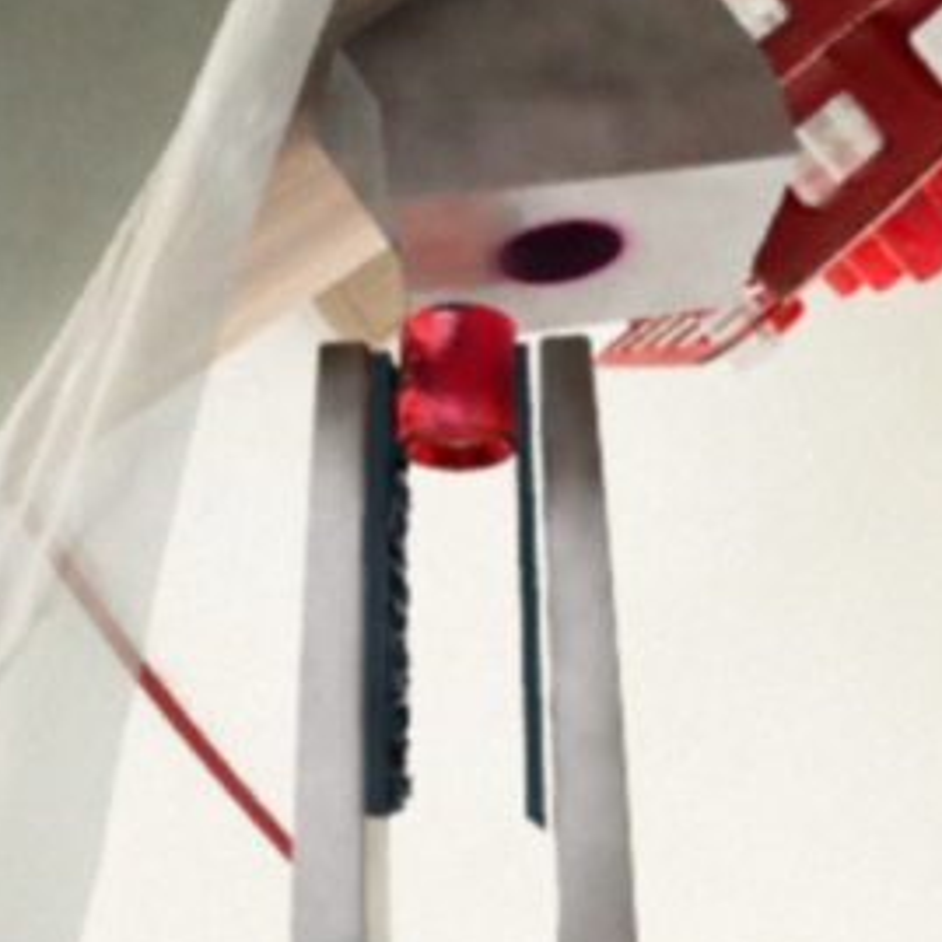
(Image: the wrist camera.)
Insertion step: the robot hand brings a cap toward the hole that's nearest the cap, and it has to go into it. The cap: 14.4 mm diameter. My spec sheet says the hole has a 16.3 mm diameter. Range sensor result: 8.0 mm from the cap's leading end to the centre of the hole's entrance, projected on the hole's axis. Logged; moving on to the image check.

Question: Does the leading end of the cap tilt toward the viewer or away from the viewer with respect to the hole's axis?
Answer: away
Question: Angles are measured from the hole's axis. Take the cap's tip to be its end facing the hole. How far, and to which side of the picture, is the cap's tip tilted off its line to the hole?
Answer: 6° to the right
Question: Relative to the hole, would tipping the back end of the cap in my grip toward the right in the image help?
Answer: Yes
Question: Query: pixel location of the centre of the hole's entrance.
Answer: (560, 254)
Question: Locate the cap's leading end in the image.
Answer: (458, 330)
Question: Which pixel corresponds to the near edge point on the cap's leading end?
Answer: (451, 301)
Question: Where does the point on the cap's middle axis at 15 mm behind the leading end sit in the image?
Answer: (458, 442)
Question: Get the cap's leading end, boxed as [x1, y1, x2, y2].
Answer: [399, 301, 516, 357]
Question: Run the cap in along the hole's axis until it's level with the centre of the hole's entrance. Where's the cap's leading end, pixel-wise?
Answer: (451, 273)
